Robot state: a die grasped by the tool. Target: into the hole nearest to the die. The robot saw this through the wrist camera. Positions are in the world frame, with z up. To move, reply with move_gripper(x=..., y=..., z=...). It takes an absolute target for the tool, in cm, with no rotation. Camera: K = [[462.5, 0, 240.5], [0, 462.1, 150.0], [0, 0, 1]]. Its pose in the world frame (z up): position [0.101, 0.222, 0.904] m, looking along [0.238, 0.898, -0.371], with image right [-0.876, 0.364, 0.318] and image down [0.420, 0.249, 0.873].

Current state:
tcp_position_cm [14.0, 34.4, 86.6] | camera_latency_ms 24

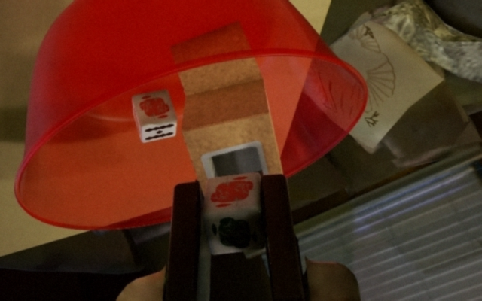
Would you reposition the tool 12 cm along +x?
move_gripper(x=26.0, y=34.4, z=86.6)
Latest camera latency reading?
24 ms
